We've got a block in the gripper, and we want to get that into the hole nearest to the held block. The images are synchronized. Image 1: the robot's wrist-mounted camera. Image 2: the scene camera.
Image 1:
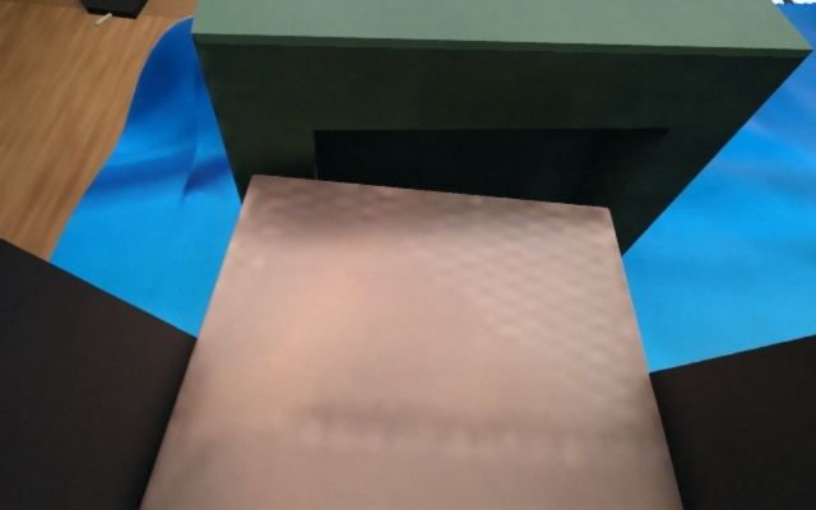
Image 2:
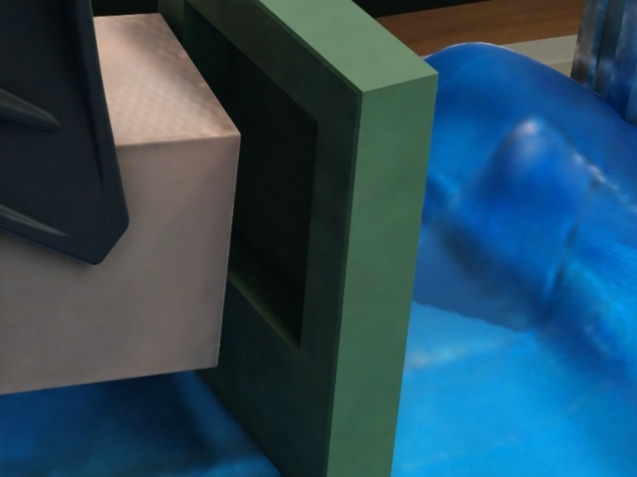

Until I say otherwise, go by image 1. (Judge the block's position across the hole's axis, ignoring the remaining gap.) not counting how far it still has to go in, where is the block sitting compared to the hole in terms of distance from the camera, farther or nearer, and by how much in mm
farther, 4.1 mm
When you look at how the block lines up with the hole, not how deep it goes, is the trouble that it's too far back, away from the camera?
Yes
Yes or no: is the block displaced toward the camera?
No
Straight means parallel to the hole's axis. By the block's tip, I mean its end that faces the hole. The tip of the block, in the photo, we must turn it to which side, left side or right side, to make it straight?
left
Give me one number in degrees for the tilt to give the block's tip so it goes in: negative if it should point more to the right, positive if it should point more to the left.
+9°
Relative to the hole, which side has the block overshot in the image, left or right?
Left
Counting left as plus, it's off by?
11.5 mm
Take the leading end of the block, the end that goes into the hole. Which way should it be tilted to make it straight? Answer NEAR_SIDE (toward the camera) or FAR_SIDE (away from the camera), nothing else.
NEAR_SIDE
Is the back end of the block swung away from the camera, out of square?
No
